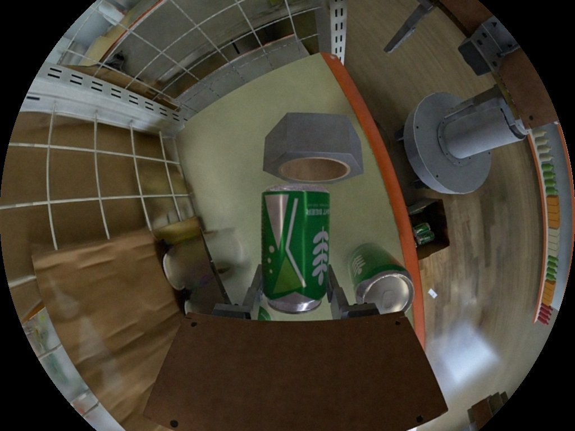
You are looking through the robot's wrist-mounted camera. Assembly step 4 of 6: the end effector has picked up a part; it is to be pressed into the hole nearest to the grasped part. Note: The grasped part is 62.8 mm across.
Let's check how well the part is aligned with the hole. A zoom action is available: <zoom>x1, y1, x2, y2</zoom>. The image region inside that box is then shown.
<zoom>170, 90, 420, 340</zoom>
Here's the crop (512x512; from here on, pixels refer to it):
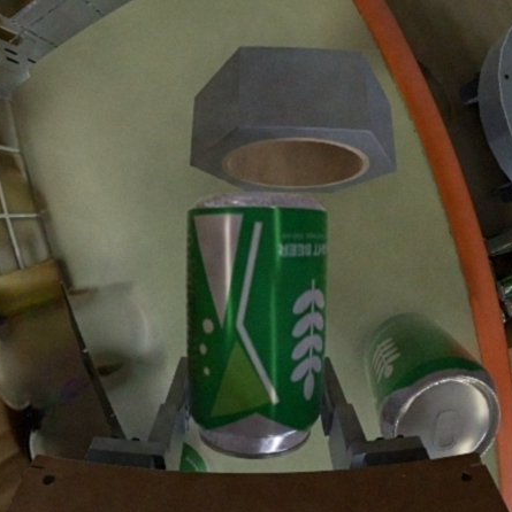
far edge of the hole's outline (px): [293, 186]
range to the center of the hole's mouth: 19.7 cm
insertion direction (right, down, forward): [0.02, -0.99, 0.12]
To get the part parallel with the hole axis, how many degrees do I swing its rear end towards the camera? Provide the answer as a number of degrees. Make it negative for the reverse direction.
10
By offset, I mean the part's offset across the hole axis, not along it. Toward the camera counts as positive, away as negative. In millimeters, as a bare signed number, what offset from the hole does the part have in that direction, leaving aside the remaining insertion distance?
11.5
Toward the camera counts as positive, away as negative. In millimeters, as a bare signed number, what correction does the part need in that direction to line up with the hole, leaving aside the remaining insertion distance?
-11.5
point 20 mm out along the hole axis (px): [295, 207]
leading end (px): [257, 197]
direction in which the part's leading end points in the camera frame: [0.01, -1.00, -0.05]
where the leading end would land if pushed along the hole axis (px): [257, 158]
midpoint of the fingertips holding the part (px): [255, 371]
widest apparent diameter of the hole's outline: 135 px
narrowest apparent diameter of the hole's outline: 46 px
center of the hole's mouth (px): [295, 167]
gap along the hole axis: 18.6 mm
